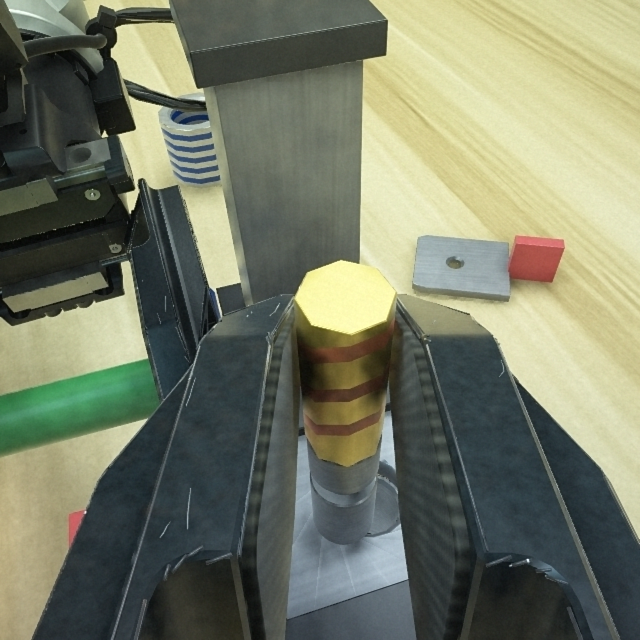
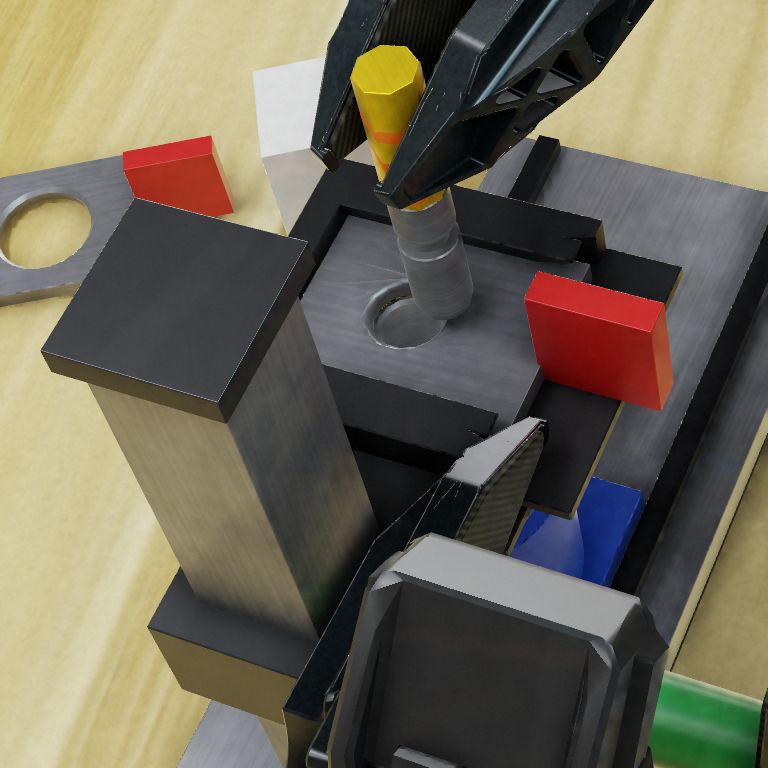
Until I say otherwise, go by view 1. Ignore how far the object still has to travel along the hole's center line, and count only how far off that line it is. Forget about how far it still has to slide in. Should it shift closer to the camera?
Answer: No
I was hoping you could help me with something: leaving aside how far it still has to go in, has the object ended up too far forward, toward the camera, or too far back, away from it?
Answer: forward
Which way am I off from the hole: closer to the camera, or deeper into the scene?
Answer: Closer to the camera.
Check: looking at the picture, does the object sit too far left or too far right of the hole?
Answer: Too far left
